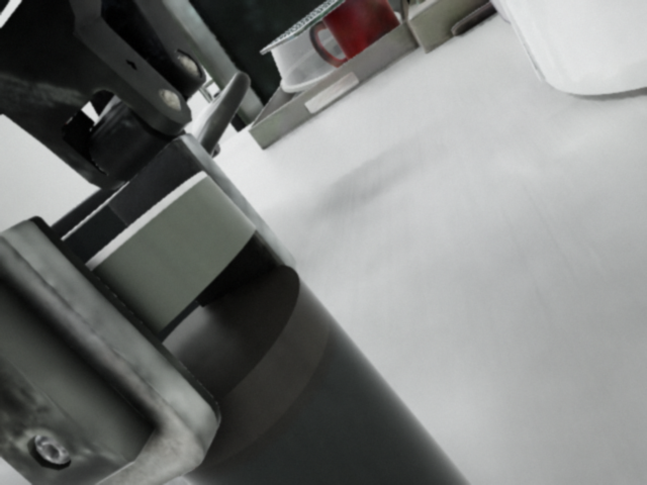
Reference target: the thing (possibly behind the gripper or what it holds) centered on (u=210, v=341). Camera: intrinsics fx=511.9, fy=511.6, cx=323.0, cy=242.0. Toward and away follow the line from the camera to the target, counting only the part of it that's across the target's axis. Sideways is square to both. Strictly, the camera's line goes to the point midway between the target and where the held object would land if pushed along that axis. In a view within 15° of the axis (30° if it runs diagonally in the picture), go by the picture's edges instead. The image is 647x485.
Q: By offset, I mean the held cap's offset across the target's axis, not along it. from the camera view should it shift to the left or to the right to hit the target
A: to the right
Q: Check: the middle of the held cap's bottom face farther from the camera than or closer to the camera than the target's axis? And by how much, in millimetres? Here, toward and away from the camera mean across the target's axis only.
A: 1.5 mm closer
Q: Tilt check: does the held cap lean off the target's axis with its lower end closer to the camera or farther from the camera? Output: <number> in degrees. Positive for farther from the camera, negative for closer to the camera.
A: -10.4
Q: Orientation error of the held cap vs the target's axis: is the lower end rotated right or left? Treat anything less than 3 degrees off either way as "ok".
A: ok
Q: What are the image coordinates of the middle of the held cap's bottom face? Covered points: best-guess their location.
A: (168, 305)
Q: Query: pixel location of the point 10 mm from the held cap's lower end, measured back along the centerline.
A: (125, 262)
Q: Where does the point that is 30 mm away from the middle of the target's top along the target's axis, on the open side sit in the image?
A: (89, 217)
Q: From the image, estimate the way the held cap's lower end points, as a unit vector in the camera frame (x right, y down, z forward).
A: [0.65, 0.73, 0.20]
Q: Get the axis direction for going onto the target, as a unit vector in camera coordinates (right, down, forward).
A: [0.57, 0.73, 0.37]
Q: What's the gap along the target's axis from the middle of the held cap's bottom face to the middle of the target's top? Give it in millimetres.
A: 10.9 mm
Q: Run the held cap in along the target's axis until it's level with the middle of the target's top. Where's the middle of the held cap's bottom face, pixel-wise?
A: (209, 346)
